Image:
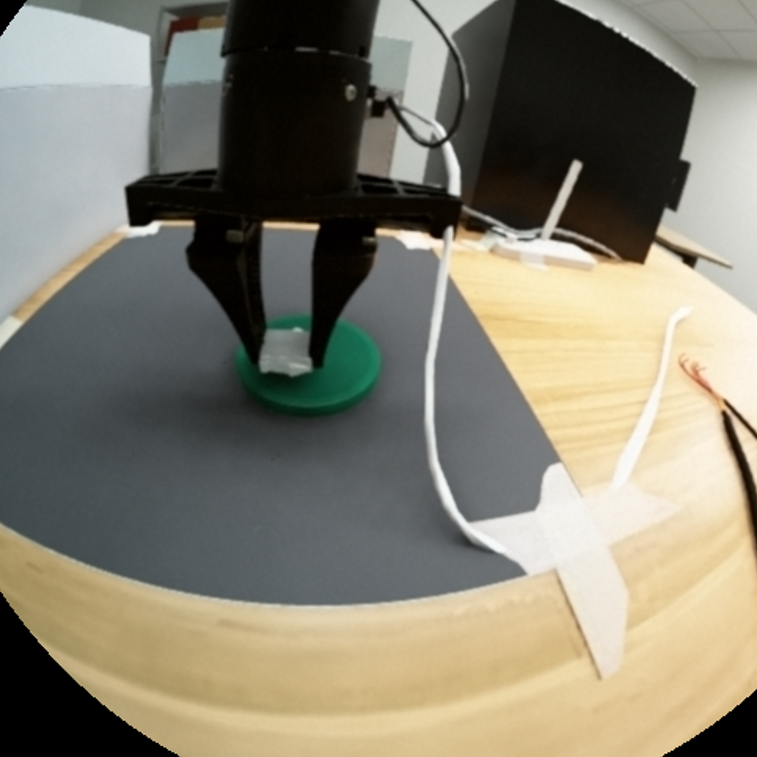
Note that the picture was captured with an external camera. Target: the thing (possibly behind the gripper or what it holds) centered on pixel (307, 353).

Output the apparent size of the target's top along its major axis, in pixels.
145 px
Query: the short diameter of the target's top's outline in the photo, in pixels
92 px
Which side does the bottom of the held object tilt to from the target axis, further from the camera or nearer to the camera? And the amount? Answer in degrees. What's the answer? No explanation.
further, 3°
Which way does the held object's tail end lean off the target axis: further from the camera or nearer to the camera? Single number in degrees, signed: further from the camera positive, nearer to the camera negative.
-3
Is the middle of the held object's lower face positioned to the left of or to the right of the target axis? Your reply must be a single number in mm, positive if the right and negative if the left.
-11.0
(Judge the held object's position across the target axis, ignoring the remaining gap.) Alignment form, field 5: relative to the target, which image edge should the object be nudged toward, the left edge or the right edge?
Right edge
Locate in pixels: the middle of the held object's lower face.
[288, 356]
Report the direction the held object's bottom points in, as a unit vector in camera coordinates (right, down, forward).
[-0.19, 0.82, 0.54]
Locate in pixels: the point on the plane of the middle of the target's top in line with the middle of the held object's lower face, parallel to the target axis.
[289, 371]
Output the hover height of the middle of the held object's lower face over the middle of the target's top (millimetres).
10.4 mm
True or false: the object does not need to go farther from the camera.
False
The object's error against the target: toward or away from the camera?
Toward
